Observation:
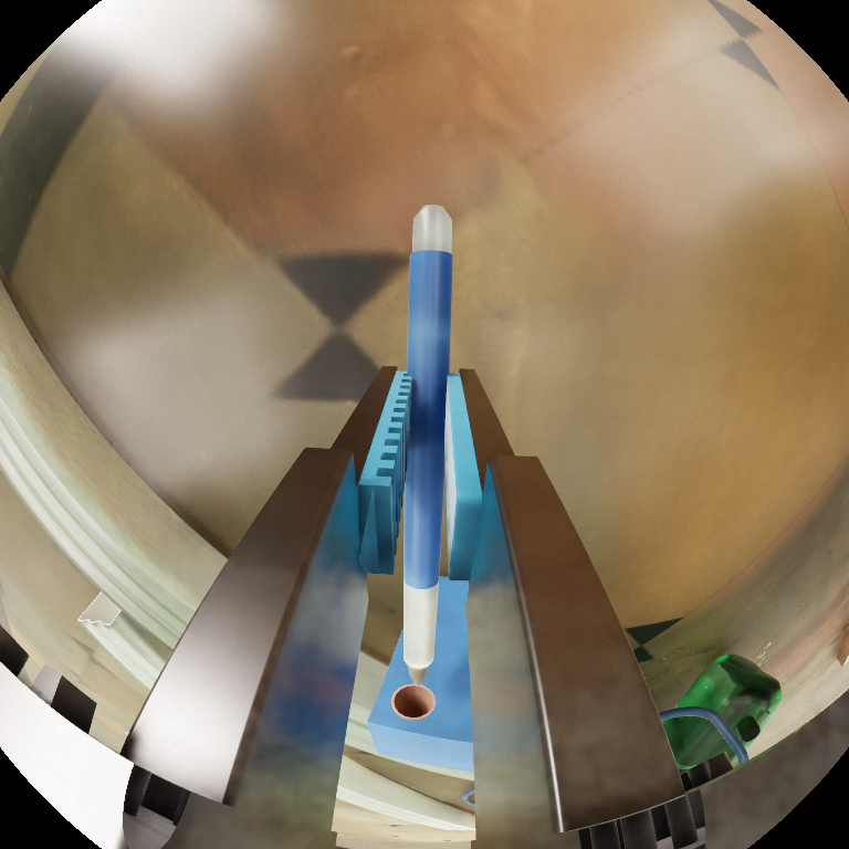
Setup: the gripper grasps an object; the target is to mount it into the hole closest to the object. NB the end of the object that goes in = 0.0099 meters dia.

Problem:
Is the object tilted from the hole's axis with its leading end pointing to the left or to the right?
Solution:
Left
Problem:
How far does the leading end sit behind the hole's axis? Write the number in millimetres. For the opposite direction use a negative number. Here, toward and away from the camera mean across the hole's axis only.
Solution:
0.0
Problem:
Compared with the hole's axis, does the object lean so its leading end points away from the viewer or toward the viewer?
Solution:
Toward
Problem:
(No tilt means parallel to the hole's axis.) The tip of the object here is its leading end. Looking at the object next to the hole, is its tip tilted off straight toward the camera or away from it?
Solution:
Its tip is tilted off toward the camera.
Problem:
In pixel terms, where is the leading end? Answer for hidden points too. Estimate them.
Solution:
[417, 685]
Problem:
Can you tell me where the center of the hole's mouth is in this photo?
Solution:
[413, 701]
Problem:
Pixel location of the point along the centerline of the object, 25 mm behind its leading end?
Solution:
[419, 642]
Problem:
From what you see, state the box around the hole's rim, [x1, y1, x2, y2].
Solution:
[393, 685, 433, 717]
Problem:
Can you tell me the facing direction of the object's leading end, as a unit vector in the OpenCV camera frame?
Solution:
[-0.03, 0.97, 0.22]
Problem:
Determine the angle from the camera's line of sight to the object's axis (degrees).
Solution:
36.3
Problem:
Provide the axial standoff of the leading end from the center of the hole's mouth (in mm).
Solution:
13.8
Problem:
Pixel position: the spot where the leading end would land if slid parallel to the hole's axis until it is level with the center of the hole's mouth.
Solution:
[418, 701]
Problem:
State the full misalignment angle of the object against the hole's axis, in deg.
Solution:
8.1
